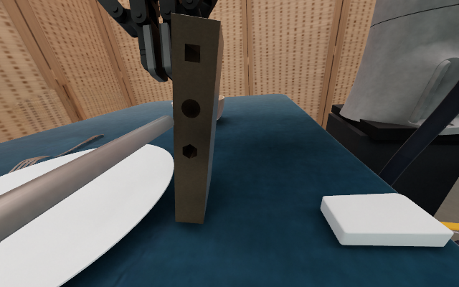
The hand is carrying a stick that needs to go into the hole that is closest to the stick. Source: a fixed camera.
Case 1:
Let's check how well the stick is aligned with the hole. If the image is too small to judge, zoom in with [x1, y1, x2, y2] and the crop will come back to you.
[120, 70, 220, 170]
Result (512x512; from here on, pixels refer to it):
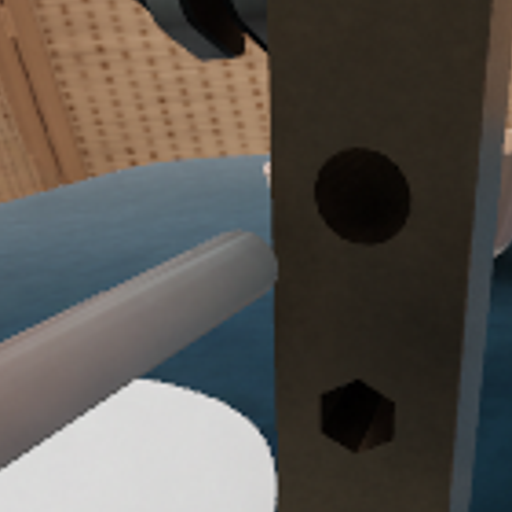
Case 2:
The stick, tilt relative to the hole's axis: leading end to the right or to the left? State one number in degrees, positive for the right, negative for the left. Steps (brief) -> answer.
Leading end at [249, 261]
20 mm back along its center line: [99, 347]
If it were straight, that would be at [138, 348]
The difference has a component of 40.2 px to the left
At about 15.64 px/mm, that's 40.2 / 15.64 = 2.6 mm
Its rear end leans asin(2.6 / 20) = 7° that way, so its leading end points to the right
Answer: +7
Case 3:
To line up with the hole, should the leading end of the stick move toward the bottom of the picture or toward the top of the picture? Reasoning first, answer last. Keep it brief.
Leading end at [249, 261], hole at [363, 197]
Gap along the axis ≈ 14.1 mm
Pushed straight in, it lands at [297, 222]
Its miss has a component of 25.3 px toward the bottom of the picture
Scale that way ≈ 9.83 px/mm
Offset = 25.3 / 9.83 = 2.6 mm
Answer: up
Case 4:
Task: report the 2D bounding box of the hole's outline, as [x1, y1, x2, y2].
[314, 147, 411, 245]
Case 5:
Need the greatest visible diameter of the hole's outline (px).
101 px
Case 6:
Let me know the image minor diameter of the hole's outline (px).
91 px
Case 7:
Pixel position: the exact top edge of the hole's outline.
[357, 147]
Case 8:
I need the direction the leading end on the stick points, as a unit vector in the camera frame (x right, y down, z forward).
[0.12, -0.41, 0.90]
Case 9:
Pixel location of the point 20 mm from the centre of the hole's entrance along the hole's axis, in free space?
[306, 249]
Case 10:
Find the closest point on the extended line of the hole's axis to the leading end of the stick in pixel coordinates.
[326, 231]
